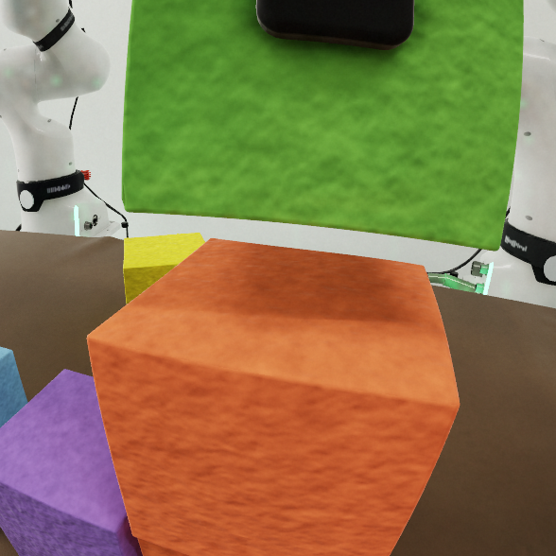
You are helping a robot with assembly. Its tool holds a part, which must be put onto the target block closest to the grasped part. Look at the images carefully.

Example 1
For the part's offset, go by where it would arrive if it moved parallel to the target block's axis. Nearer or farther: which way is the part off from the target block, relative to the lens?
Farther

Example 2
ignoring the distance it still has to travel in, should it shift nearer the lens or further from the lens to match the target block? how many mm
nearer the lens, 11 mm

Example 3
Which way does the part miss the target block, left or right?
right

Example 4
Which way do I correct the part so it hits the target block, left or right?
left

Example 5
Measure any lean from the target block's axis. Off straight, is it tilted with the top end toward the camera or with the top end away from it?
Top away

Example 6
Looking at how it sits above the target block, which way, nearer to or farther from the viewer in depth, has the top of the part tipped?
Away from the viewer

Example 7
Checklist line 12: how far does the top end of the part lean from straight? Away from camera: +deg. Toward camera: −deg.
4°

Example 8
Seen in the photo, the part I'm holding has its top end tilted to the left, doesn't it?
No

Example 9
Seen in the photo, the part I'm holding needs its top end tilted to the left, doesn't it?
Yes
